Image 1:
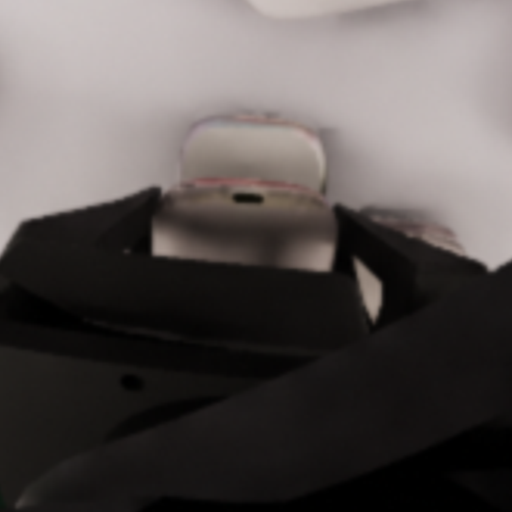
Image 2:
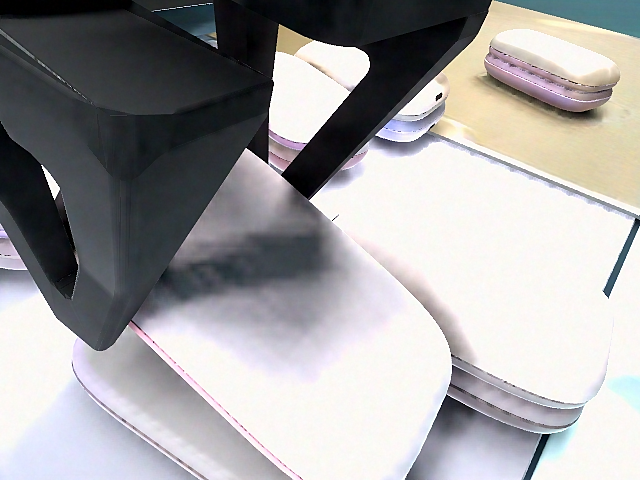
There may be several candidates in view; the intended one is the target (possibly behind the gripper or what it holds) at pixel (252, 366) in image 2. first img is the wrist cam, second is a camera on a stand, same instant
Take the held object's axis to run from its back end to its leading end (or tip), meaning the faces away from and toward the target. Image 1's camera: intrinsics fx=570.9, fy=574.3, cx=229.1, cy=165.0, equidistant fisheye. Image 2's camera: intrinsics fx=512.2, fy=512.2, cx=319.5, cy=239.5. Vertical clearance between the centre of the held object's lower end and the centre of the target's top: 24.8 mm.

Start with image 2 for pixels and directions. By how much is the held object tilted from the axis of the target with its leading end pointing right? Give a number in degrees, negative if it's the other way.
-19
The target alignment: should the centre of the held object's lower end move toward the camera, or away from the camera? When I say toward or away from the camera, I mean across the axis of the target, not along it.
away
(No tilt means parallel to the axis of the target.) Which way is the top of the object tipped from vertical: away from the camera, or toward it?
toward
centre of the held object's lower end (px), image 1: (241, 276)
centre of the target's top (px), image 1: (246, 242)
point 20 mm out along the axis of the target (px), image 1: (244, 268)
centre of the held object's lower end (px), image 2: (258, 303)
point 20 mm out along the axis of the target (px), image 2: (257, 314)
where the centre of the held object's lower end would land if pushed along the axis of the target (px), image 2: (252, 369)
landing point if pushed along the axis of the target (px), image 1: (244, 243)
